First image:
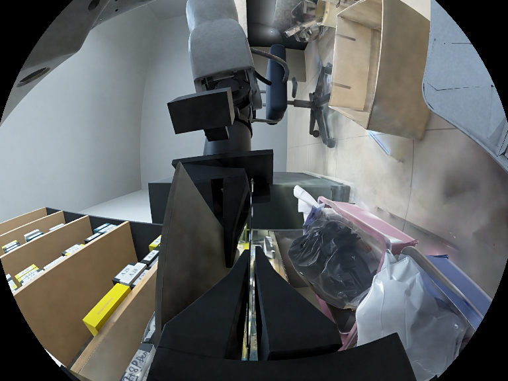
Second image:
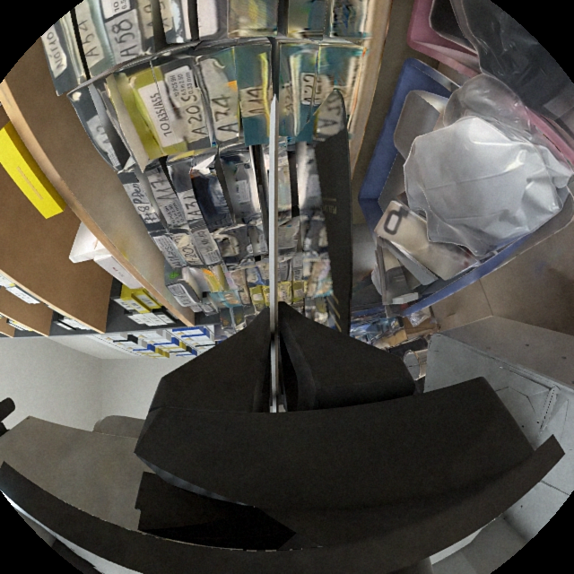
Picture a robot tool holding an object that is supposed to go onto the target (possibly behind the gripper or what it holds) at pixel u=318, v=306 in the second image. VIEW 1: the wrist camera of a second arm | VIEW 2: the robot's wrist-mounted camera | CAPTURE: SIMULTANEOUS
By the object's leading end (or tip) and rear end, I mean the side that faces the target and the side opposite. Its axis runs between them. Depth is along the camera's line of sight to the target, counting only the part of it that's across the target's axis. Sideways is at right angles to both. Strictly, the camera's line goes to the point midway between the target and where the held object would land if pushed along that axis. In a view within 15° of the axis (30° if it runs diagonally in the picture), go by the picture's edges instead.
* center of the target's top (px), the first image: (250, 274)

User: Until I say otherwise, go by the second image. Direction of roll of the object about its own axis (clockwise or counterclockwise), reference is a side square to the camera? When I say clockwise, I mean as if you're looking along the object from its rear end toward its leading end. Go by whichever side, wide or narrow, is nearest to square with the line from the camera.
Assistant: clockwise
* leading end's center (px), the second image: (276, 323)

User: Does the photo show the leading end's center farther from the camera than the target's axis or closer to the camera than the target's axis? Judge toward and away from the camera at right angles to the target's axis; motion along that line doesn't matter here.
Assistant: farther

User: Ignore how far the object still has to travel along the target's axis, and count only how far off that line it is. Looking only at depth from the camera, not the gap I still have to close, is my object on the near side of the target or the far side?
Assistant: It's on the far side.
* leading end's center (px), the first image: (223, 276)
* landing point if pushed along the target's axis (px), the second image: (317, 317)
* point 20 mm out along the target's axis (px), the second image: (280, 311)
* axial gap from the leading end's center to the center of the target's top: 22.7 mm
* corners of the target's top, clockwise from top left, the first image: (251, 170), (251, 251), (250, 310), (247, 355)

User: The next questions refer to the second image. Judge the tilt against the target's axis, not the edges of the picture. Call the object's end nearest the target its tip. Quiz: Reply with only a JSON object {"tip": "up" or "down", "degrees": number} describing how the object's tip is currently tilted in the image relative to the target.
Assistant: {"tip": "down", "degrees": 6.2}

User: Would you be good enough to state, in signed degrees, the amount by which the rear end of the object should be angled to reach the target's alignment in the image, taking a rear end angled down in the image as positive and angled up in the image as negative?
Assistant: +6.2°
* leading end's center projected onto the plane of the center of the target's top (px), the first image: (250, 277)

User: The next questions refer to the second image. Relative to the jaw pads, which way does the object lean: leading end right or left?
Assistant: right

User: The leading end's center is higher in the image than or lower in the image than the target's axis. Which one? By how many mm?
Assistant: lower, 5.7 mm

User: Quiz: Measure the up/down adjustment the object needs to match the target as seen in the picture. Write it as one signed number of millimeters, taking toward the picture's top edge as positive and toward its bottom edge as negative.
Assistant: +5.7 mm
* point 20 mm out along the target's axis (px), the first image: (228, 273)
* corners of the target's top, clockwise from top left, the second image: (337, 78), (334, 466), (308, 378), (293, 138)
